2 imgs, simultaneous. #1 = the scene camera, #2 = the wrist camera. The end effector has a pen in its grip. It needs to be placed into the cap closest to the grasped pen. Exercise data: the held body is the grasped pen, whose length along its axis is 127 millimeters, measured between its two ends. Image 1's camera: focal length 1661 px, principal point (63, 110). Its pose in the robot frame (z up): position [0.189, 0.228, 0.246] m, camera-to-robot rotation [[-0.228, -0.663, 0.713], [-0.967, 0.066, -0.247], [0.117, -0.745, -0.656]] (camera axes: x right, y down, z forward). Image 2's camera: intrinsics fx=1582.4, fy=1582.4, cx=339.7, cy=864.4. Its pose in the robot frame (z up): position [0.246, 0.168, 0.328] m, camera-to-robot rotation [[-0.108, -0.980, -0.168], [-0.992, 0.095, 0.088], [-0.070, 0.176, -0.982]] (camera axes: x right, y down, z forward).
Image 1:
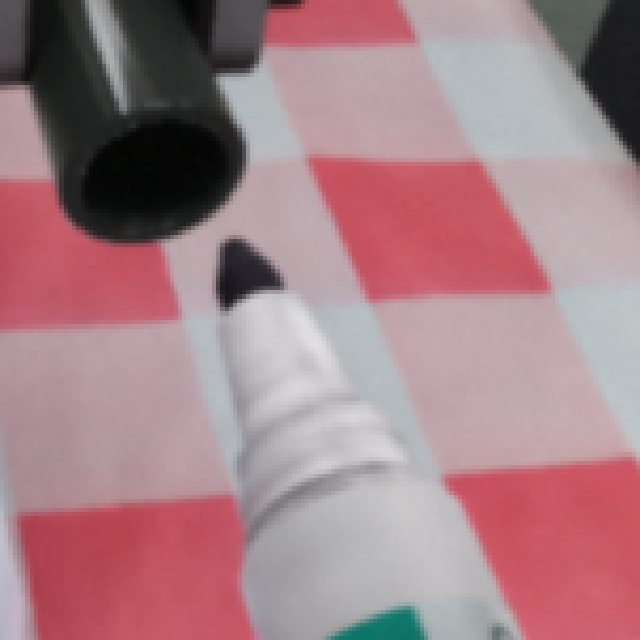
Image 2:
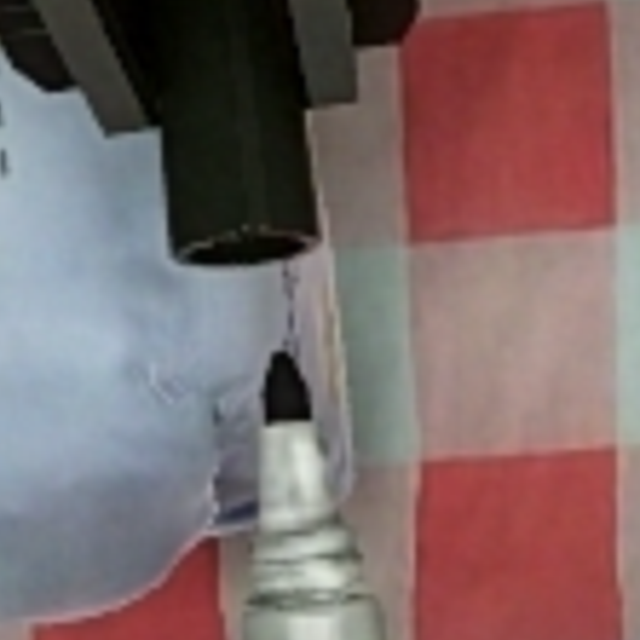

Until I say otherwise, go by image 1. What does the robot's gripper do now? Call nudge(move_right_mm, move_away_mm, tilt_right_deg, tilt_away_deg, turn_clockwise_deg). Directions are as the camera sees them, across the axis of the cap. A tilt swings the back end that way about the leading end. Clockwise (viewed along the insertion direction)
nudge(-3.8, 1.9, 1, -2, 0)
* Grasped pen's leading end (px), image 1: (231, 243)
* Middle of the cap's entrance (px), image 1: (154, 177)
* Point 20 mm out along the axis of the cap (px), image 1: (225, 364)
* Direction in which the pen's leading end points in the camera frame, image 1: [-0.23, -0.69, 0.68]
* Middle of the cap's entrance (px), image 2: (246, 251)
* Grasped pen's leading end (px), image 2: (280, 351)
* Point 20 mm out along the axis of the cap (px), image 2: (268, 443)
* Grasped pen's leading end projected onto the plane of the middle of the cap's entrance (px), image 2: (268, 241)
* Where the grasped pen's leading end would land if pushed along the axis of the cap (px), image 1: (191, 146)
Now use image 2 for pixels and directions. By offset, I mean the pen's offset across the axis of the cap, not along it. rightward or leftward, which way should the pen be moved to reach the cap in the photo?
leftward
